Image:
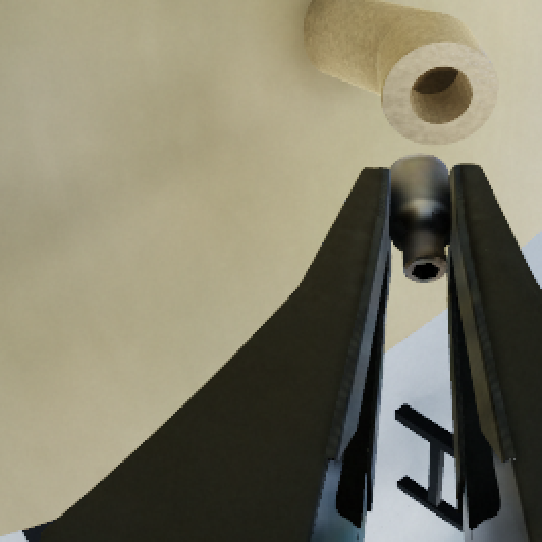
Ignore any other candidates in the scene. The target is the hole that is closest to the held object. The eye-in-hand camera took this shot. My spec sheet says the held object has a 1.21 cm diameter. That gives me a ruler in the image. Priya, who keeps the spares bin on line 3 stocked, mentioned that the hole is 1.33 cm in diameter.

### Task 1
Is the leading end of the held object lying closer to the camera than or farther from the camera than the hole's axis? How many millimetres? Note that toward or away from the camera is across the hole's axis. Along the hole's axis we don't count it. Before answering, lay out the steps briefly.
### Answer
Leading end at [417, 175], hole at [441, 96]
Gap along the axis ≈ 14.2 mm
Pushed straight in, it lands at [409, 137]
Its miss has a component of 31.2 px farther from the camera
Scale that way ≈ 4.13 px/mm
Offset = 31.2 / 4.13 = 7.6 mm
So: 7.6 mm farther

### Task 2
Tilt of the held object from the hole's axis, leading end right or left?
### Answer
Right

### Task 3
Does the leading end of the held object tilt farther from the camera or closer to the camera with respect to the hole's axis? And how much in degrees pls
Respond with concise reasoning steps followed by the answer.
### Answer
If it were straight, the held object would be seen about 36° from end-on
It's seen about 42° from end-on
Its tail end leans 42 - 36 = 6° farther from the camera, so its leading end points closer to the camera
So: 6° closer
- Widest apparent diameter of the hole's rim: 64 px
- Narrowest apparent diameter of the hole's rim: 56 px
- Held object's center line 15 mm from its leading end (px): [422, 233]
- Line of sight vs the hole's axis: 29°
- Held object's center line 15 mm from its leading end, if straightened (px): [428, 225]
